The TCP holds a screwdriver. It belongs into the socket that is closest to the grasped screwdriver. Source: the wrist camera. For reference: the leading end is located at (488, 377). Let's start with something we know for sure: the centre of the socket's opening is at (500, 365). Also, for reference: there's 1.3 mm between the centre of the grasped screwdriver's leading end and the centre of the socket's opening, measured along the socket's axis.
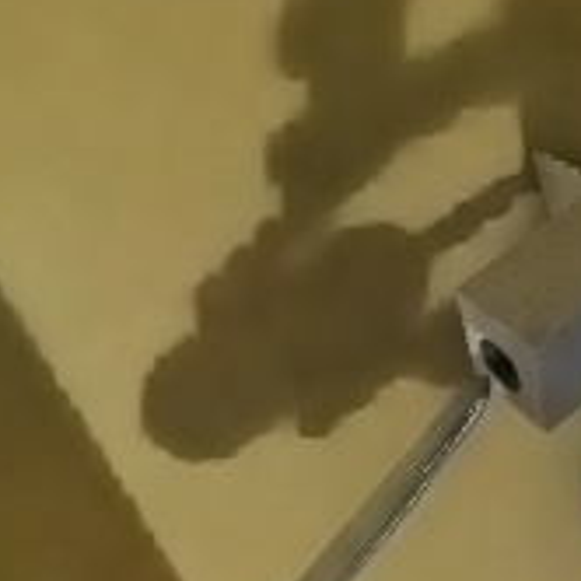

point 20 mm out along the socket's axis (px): (410, 433)
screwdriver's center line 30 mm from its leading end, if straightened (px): (353, 478)
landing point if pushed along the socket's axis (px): (494, 372)
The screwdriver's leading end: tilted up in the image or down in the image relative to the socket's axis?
up
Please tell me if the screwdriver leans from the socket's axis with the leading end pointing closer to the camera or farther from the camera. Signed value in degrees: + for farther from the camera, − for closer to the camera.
1
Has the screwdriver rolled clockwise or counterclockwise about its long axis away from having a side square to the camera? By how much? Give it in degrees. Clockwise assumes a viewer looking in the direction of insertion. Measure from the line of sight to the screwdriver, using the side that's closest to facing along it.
Hard to tell from this view: probably between 7 degrees counterclockwise and 54 degrees counterclockwise. I'd look again from closer, or from another side.
